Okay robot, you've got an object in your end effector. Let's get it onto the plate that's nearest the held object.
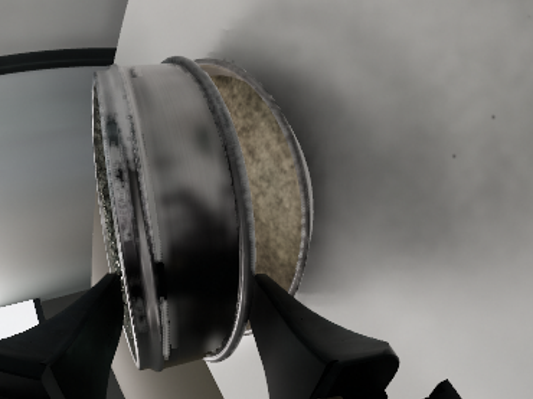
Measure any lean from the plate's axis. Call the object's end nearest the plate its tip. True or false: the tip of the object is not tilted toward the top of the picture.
True
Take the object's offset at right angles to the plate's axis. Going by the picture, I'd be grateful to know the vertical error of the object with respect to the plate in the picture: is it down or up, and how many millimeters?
Down, 4.2 mm
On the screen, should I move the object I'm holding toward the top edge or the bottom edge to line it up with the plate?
top
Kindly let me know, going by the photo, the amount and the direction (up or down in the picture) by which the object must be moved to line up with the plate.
Up, 4.2 mm
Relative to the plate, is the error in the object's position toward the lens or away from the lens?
Toward the lens
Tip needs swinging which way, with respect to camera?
Away from the camera.
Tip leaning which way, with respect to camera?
Toward the camera.
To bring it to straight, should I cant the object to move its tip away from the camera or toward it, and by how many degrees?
Tip away from the camera, 10°
